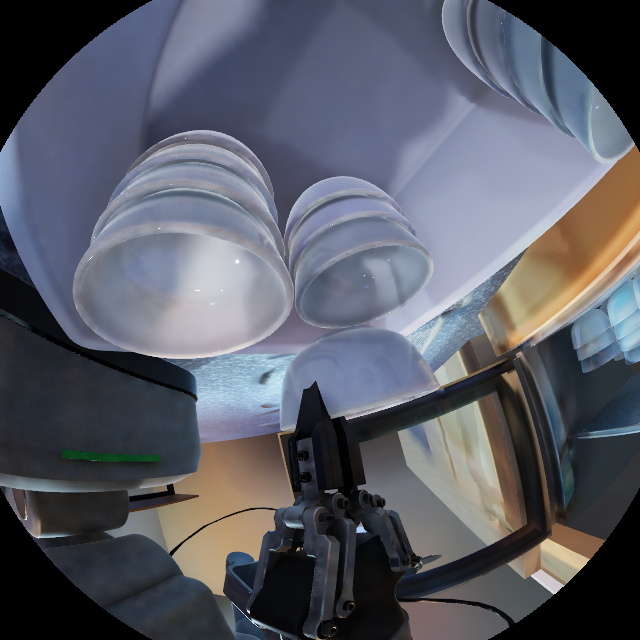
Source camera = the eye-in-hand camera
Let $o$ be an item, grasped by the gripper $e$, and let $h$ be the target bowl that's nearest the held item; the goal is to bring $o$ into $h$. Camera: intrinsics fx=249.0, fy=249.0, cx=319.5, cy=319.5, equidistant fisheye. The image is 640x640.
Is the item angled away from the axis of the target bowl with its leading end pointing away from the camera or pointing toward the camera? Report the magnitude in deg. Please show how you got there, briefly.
If it were straight, the item would be seen about 70° from end-on
It's seen about 71° from end-on
Its tail end leans 71 - 70 = 1° away from the camera, so its leading end points toward the camera
So: toward, 1 degree

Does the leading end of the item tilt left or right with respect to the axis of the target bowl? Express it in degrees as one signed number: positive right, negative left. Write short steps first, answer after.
Leading end at (342, 342)
50 mm back along its center line: (360, 407)
If it were straight, that would be at (361, 406)
The difference has a component of 1.1 px left
At about 1.44 px/mm, that's 1.1 / 1.44 = 0.8 mm
Its tail end leans asin(0.8 / 50) = 1° that way, so its leading end points right
So: 1

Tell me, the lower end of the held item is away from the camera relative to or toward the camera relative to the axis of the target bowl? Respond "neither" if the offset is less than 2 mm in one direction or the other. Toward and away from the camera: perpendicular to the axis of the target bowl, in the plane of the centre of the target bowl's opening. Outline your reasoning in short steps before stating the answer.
Leading end at (342, 342), target bowl at (368, 293)
Gap along the axis ≈ 28.7 mm
Pushed straight in, it lands at (333, 309)
Its miss has a component of 3.6 px away from the camera
Scale that way ≈ 0.61 px/mm
Offset = 3.6 / 0.61 = 5.9 mm
So: away

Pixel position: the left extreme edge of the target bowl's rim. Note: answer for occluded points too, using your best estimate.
(304, 315)

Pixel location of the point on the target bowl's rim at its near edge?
(359, 251)

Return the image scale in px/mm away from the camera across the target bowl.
0.6

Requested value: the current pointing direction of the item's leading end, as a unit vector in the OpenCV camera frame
[-0.22, -0.88, 0.42]
